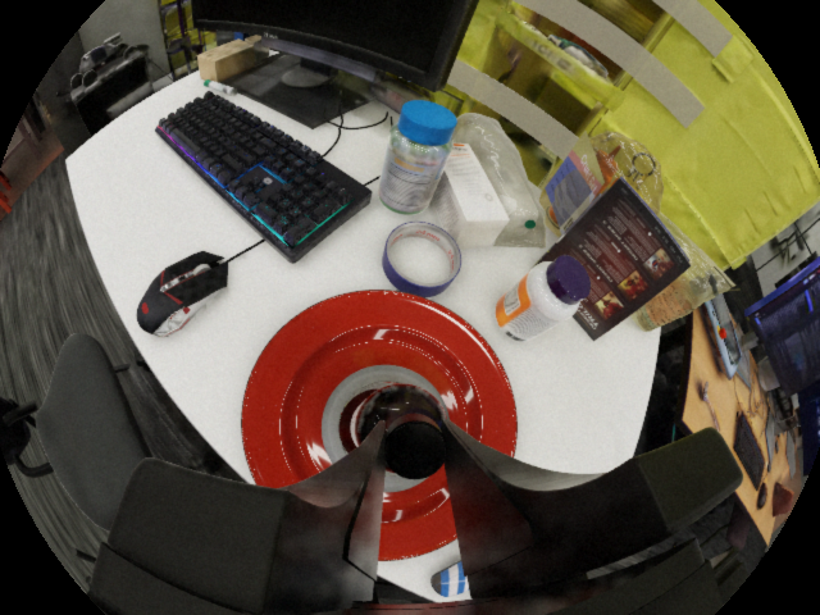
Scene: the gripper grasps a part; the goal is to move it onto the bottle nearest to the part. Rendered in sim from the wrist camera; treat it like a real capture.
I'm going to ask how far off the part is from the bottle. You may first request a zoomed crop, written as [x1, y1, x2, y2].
[360, 370, 490, 500]
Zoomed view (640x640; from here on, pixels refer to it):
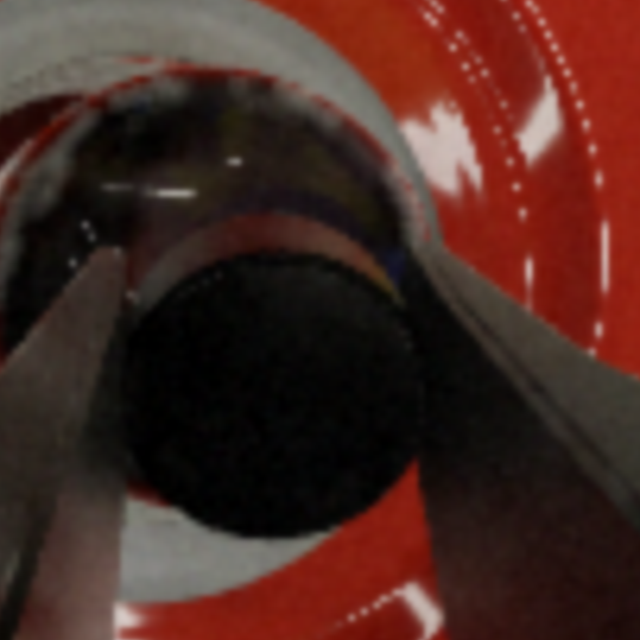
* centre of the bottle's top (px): x=284, y=291
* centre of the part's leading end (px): x=265, y=346
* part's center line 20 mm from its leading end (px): x=278, y=398
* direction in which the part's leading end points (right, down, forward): [-0.04, 0.22, 0.98]
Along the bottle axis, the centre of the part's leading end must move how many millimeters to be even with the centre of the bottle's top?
Can't tell exactly from nearly end-on: roughly 3 to 19 mm. A side view would settle it.
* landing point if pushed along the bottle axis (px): x=246, y=343
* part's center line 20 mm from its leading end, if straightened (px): x=321, y=354
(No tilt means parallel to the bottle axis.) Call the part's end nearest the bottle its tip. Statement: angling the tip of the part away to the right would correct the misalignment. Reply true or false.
false
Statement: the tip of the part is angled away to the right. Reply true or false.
true
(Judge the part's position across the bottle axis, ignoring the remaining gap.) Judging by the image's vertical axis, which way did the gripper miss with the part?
Down
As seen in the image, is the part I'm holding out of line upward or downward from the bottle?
downward
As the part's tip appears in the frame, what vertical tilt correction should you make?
Tip tilted down
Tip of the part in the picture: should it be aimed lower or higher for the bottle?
lower
